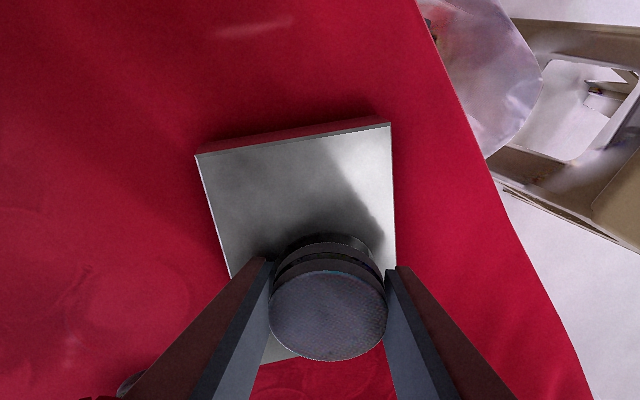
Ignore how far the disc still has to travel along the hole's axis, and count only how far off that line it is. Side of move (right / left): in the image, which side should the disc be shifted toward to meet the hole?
Left
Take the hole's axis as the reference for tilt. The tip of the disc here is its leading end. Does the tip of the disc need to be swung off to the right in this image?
No.
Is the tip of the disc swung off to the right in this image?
Yes.
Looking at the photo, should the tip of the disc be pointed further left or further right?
It should be pointed further left.
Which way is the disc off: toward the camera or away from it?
Toward the camera, 0.7 mm.
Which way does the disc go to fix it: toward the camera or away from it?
Away from the camera, 0.7 mm.
